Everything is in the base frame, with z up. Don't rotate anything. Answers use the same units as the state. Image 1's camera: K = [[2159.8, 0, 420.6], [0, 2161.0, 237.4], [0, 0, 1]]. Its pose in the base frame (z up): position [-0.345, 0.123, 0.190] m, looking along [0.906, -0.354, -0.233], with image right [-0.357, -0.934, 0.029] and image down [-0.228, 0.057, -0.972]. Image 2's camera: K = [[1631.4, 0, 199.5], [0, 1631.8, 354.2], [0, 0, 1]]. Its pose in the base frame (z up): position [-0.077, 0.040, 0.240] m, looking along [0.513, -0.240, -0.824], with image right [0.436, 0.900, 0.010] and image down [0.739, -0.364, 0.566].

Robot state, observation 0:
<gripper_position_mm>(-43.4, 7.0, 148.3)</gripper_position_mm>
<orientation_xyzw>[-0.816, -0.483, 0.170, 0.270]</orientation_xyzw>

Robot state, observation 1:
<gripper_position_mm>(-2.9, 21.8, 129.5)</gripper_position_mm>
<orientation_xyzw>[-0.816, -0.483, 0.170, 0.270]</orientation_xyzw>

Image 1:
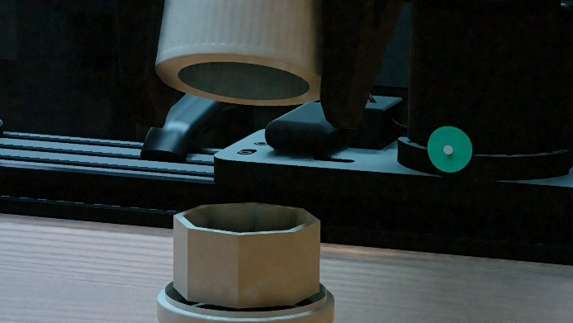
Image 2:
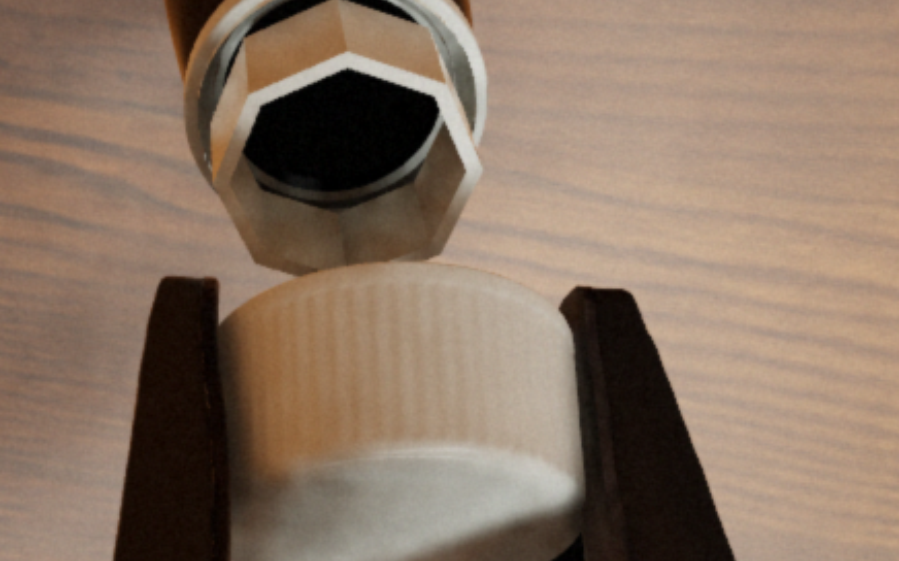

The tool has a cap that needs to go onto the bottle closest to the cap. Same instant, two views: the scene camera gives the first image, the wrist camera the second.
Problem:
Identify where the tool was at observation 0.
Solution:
(-43.4, 7.0, 148.3)
